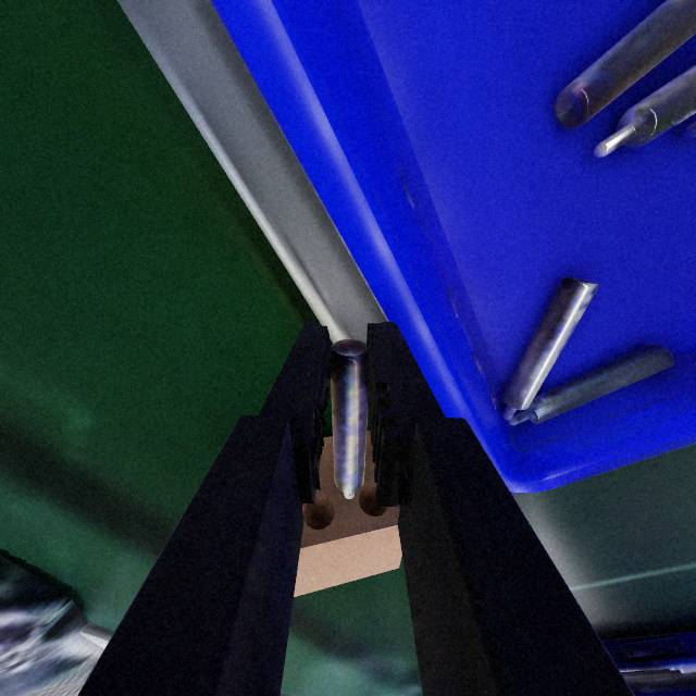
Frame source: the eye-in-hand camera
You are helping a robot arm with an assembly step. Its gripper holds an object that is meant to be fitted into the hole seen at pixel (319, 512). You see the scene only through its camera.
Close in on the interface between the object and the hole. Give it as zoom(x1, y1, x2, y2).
zoom(240, 400, 420, 580)
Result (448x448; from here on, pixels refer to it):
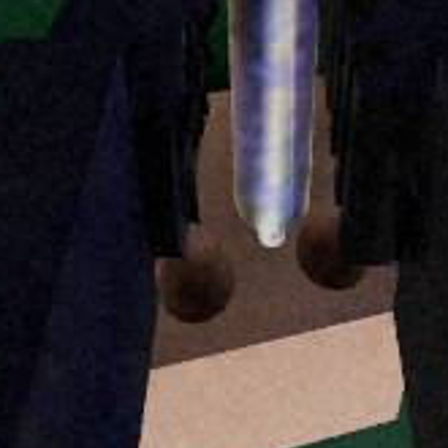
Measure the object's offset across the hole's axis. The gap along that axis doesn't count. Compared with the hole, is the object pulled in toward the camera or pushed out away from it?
Pulled in
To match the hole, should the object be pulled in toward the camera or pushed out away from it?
Pushed out
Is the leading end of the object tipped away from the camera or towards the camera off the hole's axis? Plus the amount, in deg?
1° away
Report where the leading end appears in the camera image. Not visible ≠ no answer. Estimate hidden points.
[271, 239]
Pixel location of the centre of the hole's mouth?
[196, 281]
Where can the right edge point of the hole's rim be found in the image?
[236, 278]
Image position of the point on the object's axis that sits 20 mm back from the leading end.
[272, 153]
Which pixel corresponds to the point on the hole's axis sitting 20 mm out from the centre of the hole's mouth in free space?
[192, 205]
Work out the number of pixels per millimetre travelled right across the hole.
6.1
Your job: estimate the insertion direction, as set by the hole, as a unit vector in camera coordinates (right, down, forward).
[-0.02, 0.88, 0.48]
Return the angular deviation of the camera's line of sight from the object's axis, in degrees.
31
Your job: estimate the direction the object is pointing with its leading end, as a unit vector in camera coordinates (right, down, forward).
[0.00, 0.87, 0.49]
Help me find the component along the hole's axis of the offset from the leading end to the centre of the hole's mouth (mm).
14.2
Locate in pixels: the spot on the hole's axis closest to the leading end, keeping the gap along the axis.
[193, 228]
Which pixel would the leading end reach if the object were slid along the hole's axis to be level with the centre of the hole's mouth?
[270, 291]
